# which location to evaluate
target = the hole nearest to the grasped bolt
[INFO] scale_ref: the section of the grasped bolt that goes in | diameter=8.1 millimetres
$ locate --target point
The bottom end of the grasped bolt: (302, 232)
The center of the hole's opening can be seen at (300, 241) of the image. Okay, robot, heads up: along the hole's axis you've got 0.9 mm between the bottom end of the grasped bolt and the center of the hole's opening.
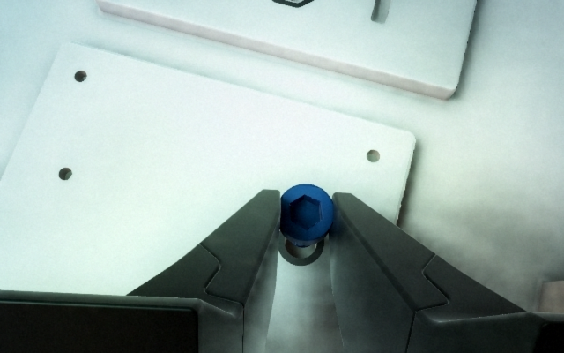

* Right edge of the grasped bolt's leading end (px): (317, 232)
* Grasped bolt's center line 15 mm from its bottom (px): (304, 222)
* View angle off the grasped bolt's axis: 9.3°
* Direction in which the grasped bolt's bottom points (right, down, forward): [0.02, 0.27, 0.96]
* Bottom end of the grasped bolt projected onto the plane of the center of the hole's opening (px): (302, 233)
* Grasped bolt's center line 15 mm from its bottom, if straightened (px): (303, 223)

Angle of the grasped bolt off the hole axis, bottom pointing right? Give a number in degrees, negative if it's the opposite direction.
-0.4

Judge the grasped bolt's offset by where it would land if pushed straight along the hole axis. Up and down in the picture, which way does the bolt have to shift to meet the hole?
Down

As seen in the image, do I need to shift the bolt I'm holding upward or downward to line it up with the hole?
downward
